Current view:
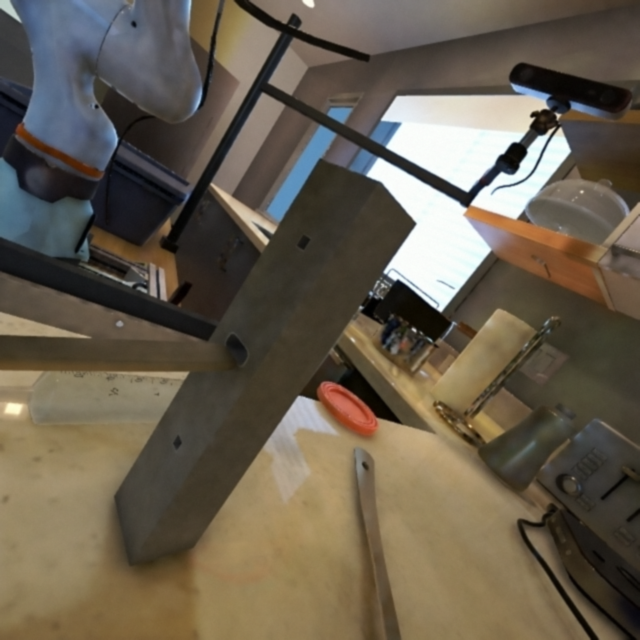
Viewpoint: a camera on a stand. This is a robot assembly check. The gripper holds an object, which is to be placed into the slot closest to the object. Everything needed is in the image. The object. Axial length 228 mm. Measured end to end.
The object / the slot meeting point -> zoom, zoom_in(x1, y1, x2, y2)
zoom_in(90, 240, 300, 450)
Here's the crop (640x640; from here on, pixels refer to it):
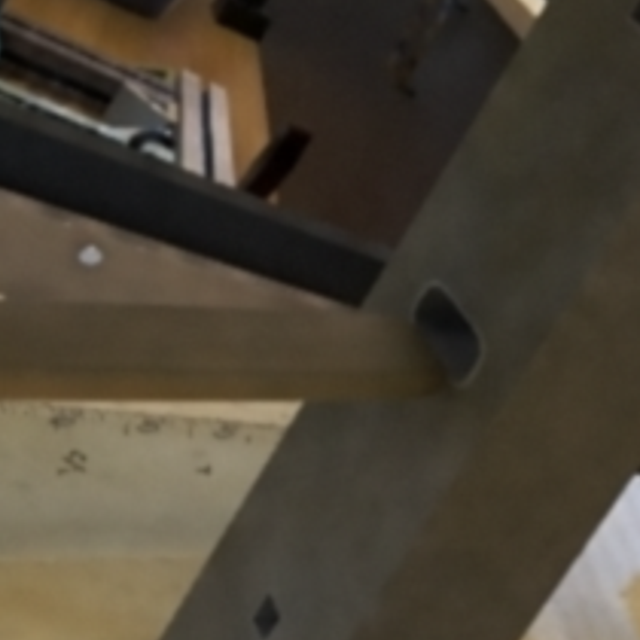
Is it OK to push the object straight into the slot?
No. Swing the object's back end 9° toward the top of the picture and 4° nearer to the camera, pivoting on its leading end. Move the object 3.7 mm toward the top of the picture and 1.6 mm nearer to the camera. Then push it straight in.
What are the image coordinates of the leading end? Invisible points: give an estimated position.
x=431, y=357
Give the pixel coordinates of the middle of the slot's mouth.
x=446, y=332
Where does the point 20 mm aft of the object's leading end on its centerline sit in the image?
x=289, y=354
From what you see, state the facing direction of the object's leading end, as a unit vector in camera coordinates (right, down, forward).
[0.68, 0.10, 0.73]
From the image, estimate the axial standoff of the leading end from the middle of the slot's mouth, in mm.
0.2 mm
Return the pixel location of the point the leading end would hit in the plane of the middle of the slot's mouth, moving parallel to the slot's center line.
x=432, y=357
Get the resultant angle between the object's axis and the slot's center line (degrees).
9°
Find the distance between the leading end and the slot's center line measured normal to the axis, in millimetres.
4.0 mm
